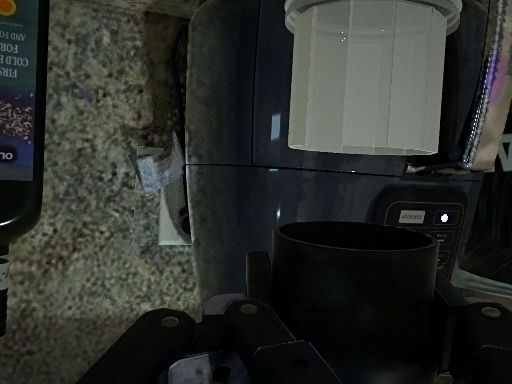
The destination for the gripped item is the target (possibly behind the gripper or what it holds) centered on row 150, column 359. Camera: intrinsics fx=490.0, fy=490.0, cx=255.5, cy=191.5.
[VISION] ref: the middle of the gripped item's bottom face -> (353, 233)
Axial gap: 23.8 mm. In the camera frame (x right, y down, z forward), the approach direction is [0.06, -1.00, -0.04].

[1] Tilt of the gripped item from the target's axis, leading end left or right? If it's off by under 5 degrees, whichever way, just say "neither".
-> neither
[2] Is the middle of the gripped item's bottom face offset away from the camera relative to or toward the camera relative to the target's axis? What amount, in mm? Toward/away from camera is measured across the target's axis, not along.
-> Can't tell exactly from this view: somewhere between 8.0 mm toward and 13.0 mm away. A closer look or another angle would help.
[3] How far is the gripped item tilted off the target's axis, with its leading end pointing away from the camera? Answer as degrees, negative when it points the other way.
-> -4.1
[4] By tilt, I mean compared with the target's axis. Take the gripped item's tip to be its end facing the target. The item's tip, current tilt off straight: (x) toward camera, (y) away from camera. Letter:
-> x
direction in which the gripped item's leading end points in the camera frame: [0.03, -0.99, -0.11]
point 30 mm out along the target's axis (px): (353, 254)
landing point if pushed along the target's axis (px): (359, 150)
